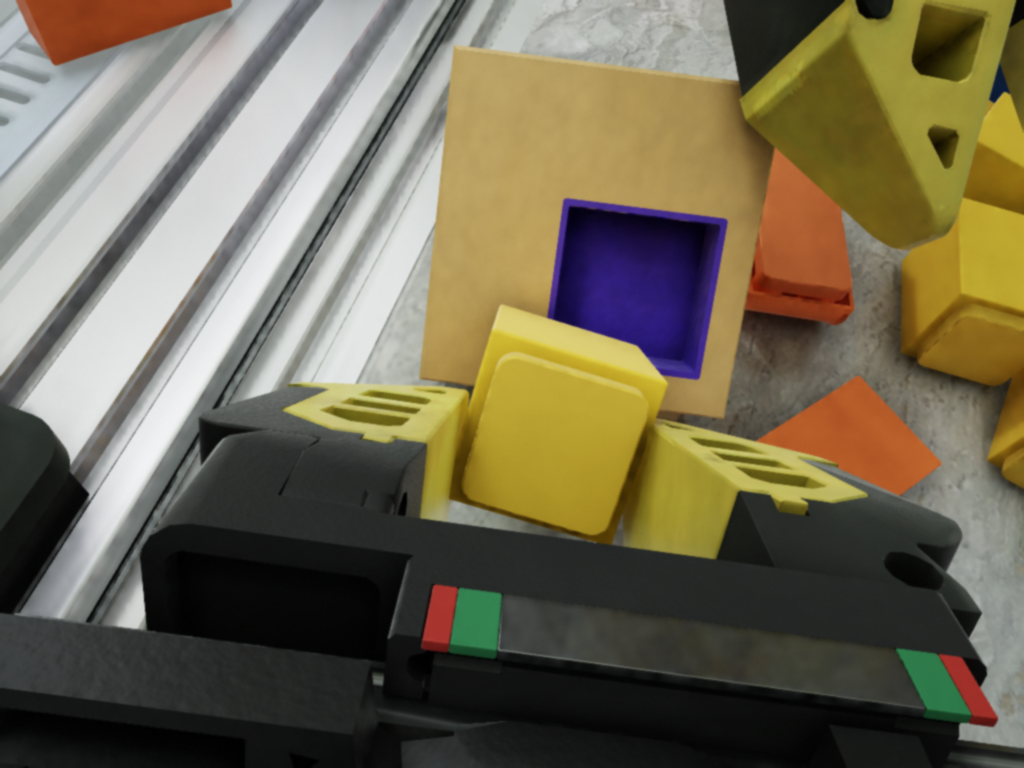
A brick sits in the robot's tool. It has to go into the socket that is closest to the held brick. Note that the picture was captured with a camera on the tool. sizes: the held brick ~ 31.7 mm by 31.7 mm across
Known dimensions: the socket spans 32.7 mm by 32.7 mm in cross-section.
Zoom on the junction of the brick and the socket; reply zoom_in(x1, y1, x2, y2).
zoom_in(300, 70, 890, 660)
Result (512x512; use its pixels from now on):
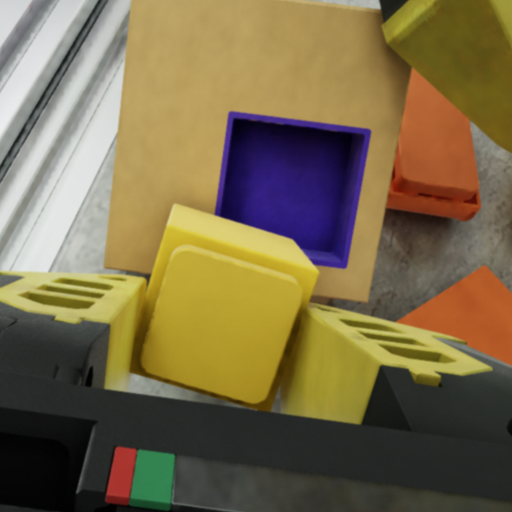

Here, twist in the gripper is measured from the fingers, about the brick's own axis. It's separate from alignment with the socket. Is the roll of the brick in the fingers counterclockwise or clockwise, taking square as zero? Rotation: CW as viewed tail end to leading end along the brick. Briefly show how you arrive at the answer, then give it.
Across its leading end, its midline runs from (155, 262) to (274, 298)
Square in the fingers, that would run from (153, 271) to (276, 289)
So it's rolled about 9° clockwise
=> clockwise

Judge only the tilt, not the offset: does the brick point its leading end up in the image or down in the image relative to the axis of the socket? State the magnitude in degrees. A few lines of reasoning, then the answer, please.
Leading end at (215, 280)
30 mm back along its center line: (218, 311)
If it were straight, that would be at (215, 310)
The difference has a component of 0.2 px down in the image
At about 4.54 px/mm, that's 0.2 / 4.54 = 0.0 mm
Its tail end leans asin(0.0 / 30) = 0° that way
=> 0°

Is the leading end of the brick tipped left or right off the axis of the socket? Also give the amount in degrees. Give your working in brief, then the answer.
Leading end at (215, 280)
30 mm back along its center line: (218, 311)
If it were straight, that would be at (215, 310)
The difference has a component of 2.6 px right
At about 4.7 px/mm, that's 2.6 / 4.7 = 0.6 mm
Its tail end leans asin(0.6 / 30) = 1° that way, so its leading end points left
=> 1° left

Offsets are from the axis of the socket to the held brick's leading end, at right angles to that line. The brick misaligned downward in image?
Yes

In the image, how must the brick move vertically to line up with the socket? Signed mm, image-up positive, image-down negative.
+22.4 mm

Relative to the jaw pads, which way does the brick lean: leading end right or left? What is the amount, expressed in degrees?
1° right

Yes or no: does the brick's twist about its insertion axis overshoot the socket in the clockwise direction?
Yes

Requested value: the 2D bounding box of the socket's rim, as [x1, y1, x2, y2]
[215, 117, 365, 263]

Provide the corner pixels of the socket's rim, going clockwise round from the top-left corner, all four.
(233, 117), (365, 134), (342, 263), (215, 246)

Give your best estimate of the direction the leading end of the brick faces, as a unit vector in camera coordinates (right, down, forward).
[0.02, -0.21, 0.98]

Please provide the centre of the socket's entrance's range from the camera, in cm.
17.7 cm

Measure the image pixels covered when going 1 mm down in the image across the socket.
4.0

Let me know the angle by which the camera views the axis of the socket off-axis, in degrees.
8

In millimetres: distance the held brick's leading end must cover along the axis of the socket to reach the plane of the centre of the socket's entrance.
Can't tell exactly from nearly end-on: about 0 to 7 mm. A look from the side would help.

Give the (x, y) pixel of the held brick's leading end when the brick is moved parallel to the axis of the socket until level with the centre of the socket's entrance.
(215, 277)

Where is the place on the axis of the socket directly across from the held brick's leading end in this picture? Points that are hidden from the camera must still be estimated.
(290, 192)
